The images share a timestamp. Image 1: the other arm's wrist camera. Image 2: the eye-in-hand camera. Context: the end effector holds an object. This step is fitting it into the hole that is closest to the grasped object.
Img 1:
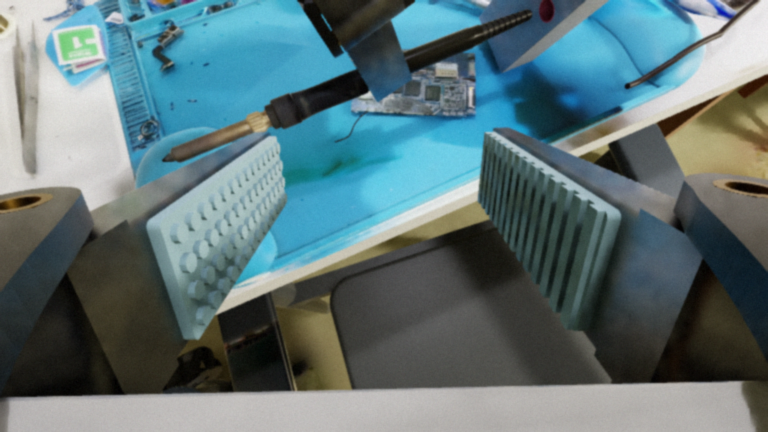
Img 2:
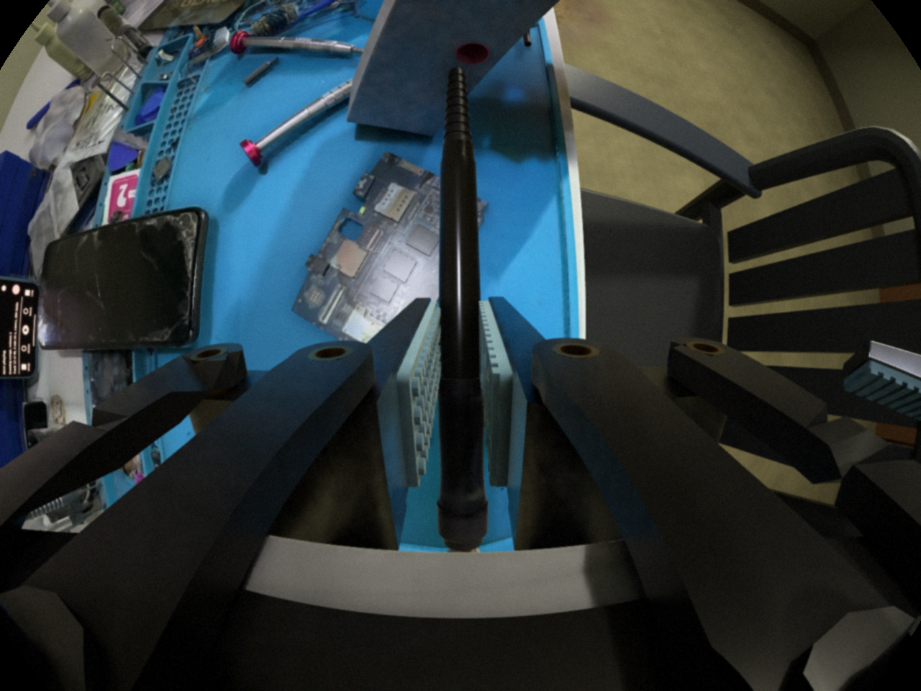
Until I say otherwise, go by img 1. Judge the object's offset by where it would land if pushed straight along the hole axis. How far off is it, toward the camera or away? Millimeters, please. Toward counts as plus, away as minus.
-7 mm

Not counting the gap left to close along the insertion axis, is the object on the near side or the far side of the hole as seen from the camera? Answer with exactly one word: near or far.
far

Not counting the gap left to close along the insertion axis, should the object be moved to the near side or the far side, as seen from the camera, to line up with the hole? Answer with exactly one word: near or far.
near
